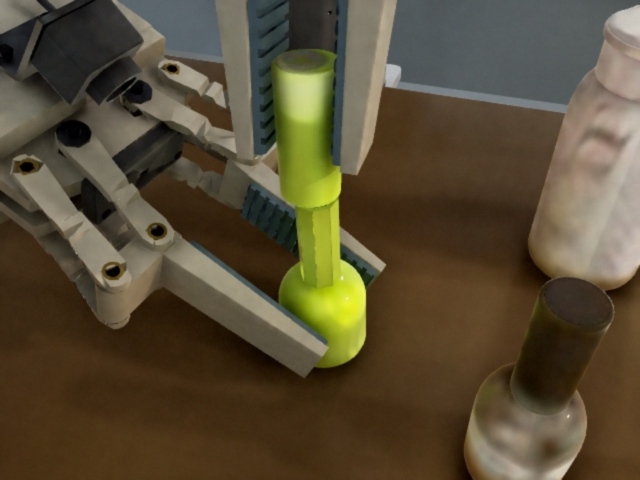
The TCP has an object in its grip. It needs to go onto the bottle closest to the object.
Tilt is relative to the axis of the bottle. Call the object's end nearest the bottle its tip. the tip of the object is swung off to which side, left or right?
left
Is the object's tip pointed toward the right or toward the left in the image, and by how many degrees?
Toward the left, 2°
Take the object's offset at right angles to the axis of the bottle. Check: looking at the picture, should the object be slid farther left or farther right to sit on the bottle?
Farther right
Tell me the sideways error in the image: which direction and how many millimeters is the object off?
Left, 1.4 mm
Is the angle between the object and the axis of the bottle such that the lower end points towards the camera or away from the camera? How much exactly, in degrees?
Towards, 4°
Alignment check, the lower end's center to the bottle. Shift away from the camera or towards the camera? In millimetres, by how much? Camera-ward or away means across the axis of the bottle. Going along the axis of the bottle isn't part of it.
Away, 3.8 mm
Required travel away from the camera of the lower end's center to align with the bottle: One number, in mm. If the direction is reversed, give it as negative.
+3.8
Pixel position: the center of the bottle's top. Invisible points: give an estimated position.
(315, 196)
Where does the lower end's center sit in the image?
(310, 191)
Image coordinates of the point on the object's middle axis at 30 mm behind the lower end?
(308, 88)
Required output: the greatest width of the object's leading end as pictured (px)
61 px
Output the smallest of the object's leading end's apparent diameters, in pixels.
34 px
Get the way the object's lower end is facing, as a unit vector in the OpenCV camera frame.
[0.01, 0.77, 0.64]
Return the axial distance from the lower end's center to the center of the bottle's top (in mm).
5.2 mm
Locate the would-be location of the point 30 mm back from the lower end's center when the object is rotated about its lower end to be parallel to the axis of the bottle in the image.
(304, 92)
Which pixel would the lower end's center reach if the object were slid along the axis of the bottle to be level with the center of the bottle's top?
(311, 205)
